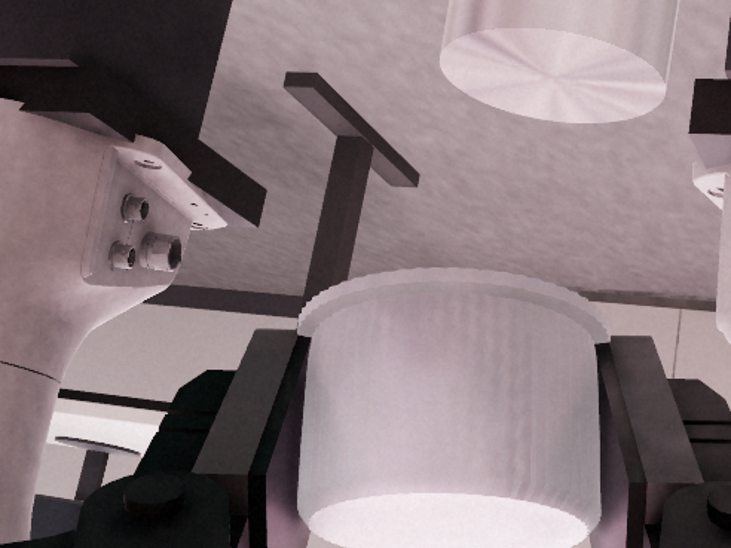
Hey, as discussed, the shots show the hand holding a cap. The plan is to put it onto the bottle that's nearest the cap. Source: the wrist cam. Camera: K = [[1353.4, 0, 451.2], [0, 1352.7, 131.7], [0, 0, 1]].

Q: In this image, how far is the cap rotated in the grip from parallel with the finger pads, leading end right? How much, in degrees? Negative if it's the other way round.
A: 0

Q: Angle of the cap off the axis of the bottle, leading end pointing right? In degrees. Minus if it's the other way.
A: -8

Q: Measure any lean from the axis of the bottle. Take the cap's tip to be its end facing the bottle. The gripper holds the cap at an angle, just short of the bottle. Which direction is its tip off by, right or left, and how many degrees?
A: Left, 8 degrees

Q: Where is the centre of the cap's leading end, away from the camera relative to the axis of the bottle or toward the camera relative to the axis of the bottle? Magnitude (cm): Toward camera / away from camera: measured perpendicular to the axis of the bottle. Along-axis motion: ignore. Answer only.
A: 0.65 cm away

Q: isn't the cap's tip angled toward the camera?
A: no

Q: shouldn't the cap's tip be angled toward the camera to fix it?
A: yes
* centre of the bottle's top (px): x=551, y=80
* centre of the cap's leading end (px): x=453, y=330
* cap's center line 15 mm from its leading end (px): x=450, y=463
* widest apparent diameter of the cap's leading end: 310 px
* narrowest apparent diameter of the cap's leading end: 115 px
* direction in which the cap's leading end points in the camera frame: [0.03, -0.87, 0.50]
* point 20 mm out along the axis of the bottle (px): x=525, y=247
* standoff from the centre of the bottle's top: 2.91 cm
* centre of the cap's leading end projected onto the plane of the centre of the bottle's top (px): x=494, y=92
